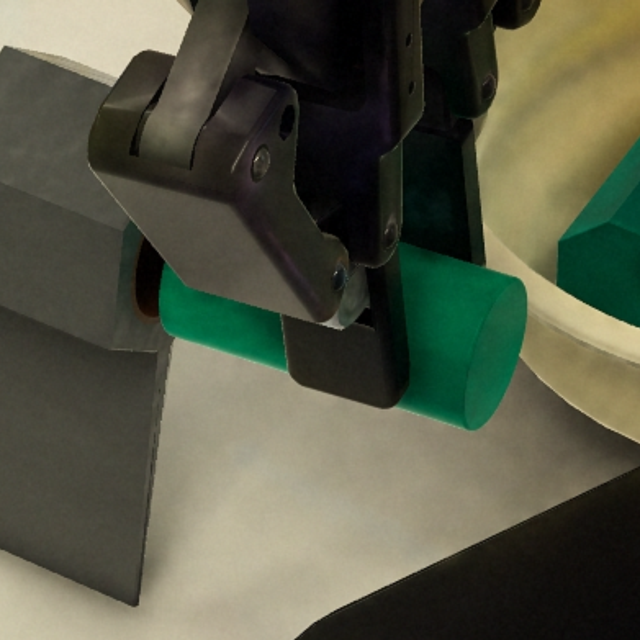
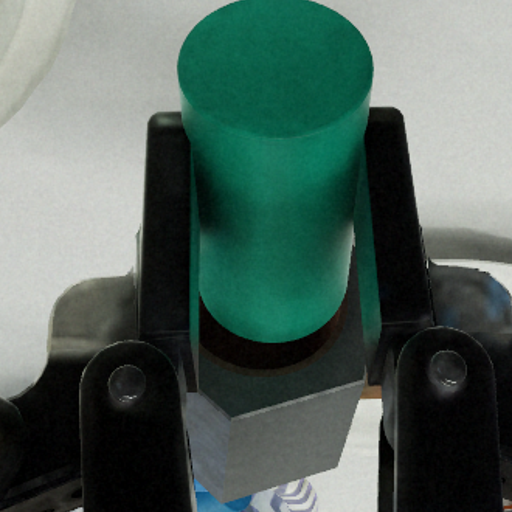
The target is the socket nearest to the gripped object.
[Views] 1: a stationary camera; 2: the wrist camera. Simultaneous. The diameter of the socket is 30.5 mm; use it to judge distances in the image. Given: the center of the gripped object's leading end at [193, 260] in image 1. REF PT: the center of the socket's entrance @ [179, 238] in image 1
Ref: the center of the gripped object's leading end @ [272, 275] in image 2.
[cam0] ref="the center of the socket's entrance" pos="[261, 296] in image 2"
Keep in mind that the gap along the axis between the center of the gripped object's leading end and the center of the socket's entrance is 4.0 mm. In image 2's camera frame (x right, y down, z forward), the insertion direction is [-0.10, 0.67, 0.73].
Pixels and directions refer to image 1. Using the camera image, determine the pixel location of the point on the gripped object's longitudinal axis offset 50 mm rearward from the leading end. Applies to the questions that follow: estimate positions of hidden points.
[447, 339]
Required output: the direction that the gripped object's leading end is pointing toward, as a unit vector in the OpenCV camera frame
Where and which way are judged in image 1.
[-0.89, -0.29, 0.36]
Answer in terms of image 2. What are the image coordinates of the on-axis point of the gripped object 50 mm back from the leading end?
[275, 104]
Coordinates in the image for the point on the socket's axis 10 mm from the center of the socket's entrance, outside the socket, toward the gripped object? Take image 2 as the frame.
[265, 267]
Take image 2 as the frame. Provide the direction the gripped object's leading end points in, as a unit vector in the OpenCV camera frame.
[-0.03, 0.65, 0.76]
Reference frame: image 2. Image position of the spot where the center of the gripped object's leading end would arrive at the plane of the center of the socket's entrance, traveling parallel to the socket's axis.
[271, 286]
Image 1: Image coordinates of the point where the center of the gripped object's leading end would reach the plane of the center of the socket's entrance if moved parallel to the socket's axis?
[174, 252]
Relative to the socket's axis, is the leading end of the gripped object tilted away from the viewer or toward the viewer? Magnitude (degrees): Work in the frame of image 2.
away, 2°
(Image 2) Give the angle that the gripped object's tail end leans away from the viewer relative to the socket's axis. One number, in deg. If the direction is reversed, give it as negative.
-2
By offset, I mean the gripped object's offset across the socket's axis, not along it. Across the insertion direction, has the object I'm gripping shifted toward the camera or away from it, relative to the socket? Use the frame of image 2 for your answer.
It has shifted away from the camera.
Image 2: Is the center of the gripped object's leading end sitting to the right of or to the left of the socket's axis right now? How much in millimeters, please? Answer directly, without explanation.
right, 1.6 mm
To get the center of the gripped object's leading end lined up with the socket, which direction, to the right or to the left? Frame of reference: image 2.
left
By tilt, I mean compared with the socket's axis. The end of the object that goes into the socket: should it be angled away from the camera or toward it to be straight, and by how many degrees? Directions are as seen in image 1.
Away from the camera, 2°
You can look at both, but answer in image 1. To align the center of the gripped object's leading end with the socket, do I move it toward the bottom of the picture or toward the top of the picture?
up
